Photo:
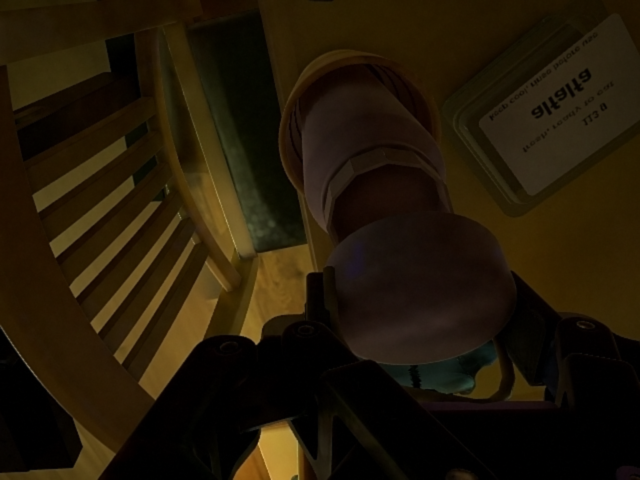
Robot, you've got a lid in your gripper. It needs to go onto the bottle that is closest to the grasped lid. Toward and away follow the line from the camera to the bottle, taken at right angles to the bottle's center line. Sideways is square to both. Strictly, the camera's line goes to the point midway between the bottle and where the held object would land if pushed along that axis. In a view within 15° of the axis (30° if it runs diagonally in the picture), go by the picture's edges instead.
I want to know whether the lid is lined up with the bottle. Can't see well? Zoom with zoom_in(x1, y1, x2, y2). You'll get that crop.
zoom_in(160, 110, 530, 480)
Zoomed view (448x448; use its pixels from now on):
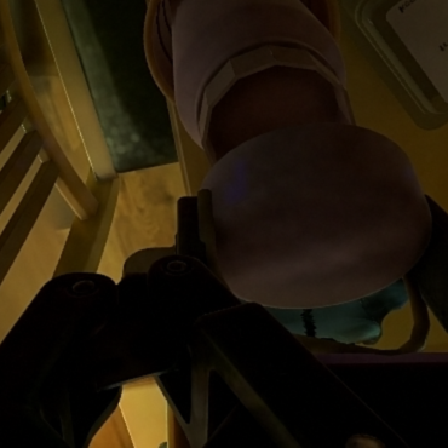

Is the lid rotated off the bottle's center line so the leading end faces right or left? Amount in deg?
8° right

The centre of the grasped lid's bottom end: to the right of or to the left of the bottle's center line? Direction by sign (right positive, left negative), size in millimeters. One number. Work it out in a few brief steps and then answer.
Leading end at (303, 198), bottle at (278, 134)
Gap along the axis ≈ 41.1 mm
Pushed straight on, it lands at (277, 133)
Its miss has a component of 0.9 px left
Scale that way ≈ 2.95 px/mm
Offset = 0.9 / 2.95 = 0.3 mm
Final answer: -0.3

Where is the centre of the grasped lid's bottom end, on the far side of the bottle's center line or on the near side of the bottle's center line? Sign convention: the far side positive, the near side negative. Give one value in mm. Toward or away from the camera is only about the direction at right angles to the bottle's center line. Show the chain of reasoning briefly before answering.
Leading end at (303, 198), bottle at (278, 134)
Gap along the axis ≈ 41.1 mm
Pushed straight on, it lands at (277, 133)
Its miss has a component of 1.4 px to the near side
Scale that way ≈ 2.57 px/mm
Offset = 1.4 / 2.57 = 0.5 mm
Final answer: -0.5

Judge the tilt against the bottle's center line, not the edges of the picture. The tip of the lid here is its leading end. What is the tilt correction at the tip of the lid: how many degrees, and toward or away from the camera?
17° away from the camera

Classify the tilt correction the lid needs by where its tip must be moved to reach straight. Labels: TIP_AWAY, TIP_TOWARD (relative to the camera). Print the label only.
TIP_AWAY

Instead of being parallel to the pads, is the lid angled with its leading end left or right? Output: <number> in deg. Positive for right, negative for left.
0
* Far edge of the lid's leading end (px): (330, 251)
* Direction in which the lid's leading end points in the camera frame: [-0.03, -0.73, 0.68]
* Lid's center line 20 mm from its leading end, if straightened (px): (321, 241)
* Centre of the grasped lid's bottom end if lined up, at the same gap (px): (305, 199)
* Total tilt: 19°
